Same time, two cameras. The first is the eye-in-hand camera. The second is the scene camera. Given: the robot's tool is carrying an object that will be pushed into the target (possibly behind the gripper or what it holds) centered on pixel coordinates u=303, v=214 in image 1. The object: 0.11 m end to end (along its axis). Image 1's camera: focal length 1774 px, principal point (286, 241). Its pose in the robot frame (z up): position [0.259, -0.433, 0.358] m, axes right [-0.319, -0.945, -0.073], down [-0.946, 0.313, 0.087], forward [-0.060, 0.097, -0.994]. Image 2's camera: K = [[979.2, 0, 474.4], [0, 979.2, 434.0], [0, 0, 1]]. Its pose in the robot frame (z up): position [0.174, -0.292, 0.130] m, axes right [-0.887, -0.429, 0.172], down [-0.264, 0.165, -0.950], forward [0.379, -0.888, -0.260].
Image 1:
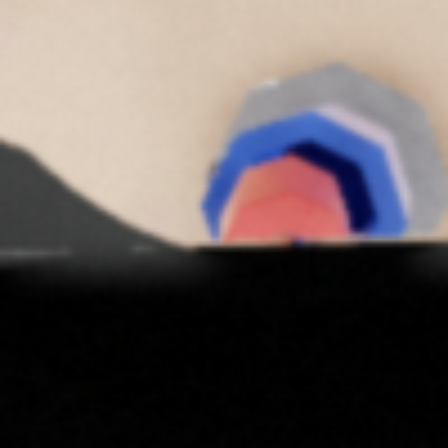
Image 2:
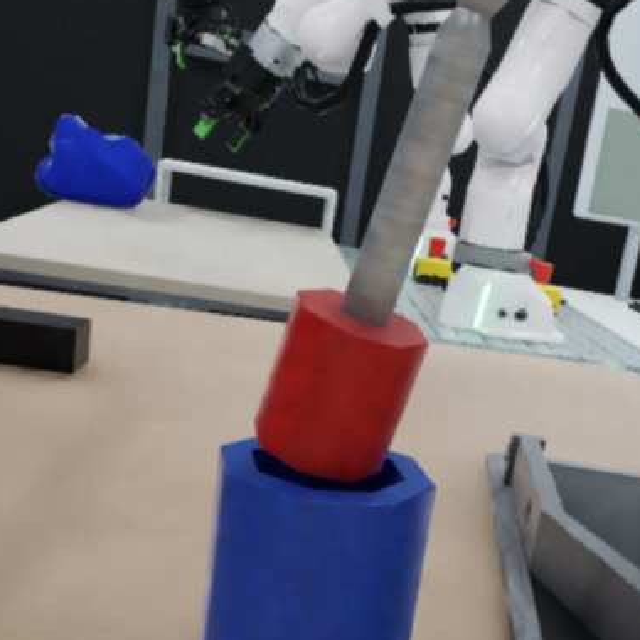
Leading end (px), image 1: (285, 215)
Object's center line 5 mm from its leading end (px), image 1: (285, 224)
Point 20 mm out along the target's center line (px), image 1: (294, 224)
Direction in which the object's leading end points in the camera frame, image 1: [0.00, -0.30, 0.95]
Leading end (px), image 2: (316, 448)
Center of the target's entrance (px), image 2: (328, 465)
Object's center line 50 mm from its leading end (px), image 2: (438, 108)
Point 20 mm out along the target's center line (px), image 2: (347, 332)
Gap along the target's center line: 3 mm
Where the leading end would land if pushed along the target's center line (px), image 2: (314, 466)
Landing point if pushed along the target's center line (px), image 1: (287, 214)

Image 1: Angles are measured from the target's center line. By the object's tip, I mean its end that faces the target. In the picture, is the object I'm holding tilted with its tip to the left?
Yes

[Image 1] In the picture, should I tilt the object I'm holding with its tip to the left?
No

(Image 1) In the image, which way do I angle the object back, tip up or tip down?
Tip down

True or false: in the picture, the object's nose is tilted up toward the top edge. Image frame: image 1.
True

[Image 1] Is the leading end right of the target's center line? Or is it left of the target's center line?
Left

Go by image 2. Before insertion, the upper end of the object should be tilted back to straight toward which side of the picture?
Left

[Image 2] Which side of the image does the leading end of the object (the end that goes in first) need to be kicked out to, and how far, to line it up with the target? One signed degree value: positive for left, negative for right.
-11°
